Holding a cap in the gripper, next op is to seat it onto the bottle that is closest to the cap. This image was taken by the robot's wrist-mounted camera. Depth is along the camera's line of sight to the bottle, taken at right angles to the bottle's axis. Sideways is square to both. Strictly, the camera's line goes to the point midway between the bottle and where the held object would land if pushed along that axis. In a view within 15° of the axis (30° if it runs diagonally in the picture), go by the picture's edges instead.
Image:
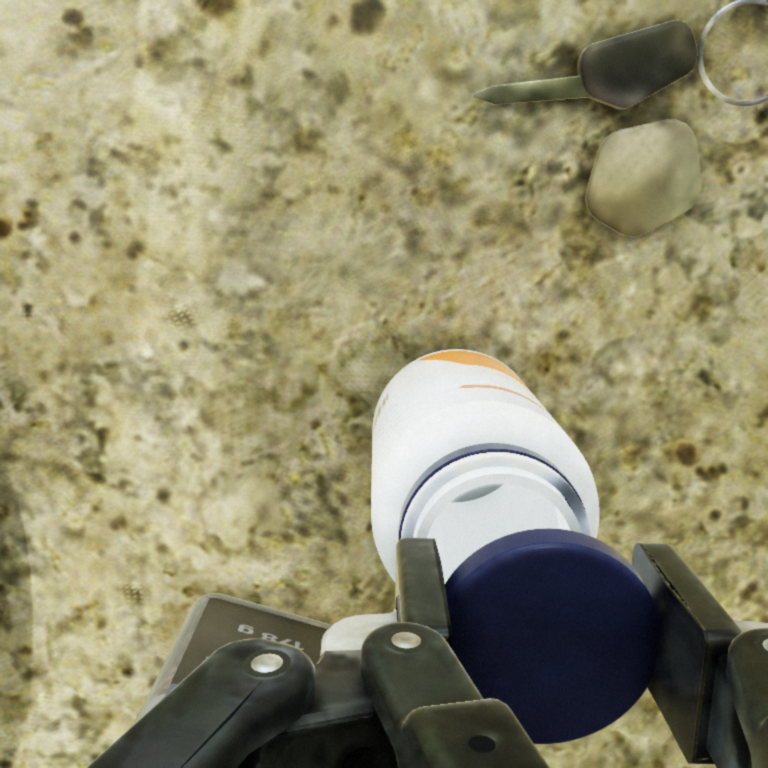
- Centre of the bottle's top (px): (499,555)
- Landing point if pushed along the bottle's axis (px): (524,585)

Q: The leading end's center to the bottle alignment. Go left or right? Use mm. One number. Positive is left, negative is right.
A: 3

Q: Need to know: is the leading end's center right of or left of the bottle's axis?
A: Right
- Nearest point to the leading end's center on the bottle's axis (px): (513,595)

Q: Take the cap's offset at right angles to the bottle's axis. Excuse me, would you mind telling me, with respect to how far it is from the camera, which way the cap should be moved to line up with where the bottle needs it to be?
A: Nearer the camera

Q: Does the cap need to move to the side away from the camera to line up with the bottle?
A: No

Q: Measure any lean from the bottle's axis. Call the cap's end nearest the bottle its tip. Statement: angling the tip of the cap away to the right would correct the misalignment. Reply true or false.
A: false
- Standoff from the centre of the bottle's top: 18 mm

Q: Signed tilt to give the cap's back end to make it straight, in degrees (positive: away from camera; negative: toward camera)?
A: -4°

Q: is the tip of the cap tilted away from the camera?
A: no
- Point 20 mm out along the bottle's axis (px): (515,600)
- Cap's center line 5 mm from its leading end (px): (546,644)
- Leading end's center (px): (541,628)
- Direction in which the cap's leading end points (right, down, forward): [-0.01, -0.27, 0.96]
